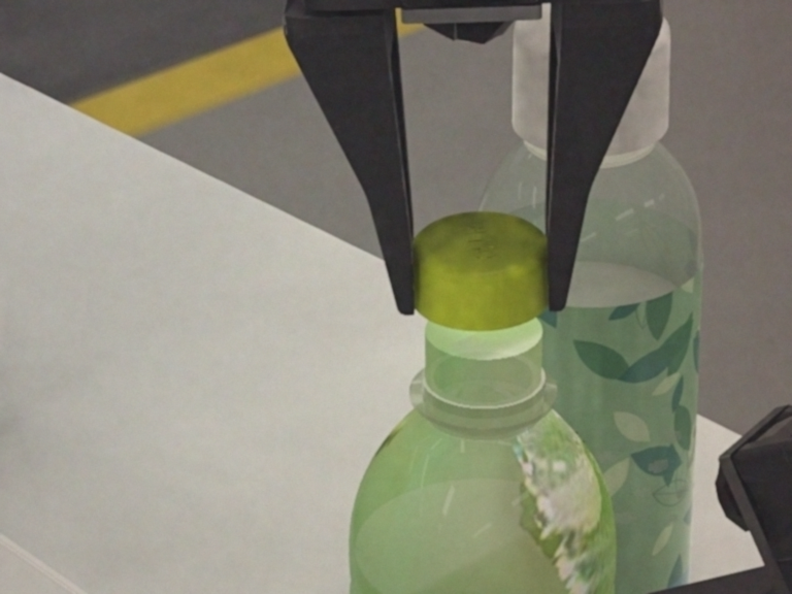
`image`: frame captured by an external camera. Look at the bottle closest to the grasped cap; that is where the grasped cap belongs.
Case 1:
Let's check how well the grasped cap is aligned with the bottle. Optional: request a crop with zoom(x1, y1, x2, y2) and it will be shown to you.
zoom(300, 200, 550, 450)
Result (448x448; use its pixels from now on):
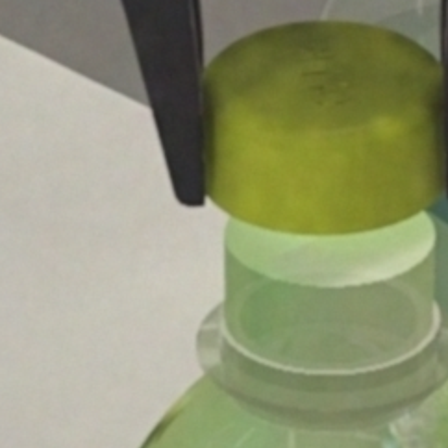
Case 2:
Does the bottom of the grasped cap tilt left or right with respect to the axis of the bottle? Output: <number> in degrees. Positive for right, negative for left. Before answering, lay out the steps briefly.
Bottom at [324, 173]
10 mm back along its center line: [323, 100]
If it were straight, that would be at [324, 100]
The difference has a component of 1.0 px left
At about 8.33 px/mm, that's 1.0 / 8.33 = 0.1 mm
Its upper end leans asin(0.1 / 10) = 1° that way, so its bottom points right
Final answer: +1
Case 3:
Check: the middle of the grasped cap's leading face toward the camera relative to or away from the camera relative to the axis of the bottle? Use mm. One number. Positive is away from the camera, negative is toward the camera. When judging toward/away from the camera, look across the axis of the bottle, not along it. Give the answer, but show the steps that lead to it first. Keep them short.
Bottom at [324, 173], bottle at [329, 232]
Gap along the axis ≈ 7.2 mm
Pushed straight on, it lands at [324, 224]
Its miss has a component of 8.2 px away from the camera
Scale that way ≈ 4.09 px/mm
Offset = 8.2 / 4.09 = 2.0 mm
Final answer: +2.0
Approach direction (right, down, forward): [0.02, 0.87, 0.49]
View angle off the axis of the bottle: 60 degrees
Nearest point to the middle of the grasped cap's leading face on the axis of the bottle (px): [329, 181]
